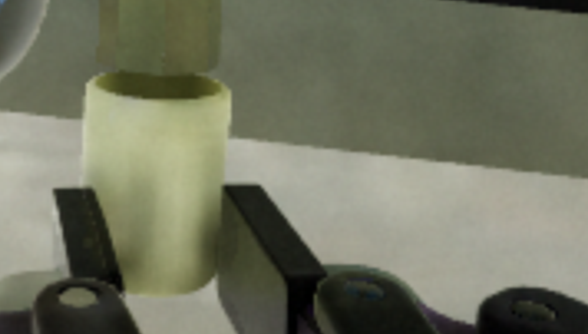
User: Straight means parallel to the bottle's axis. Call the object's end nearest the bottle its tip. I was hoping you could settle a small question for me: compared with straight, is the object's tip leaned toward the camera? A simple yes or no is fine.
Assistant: Yes
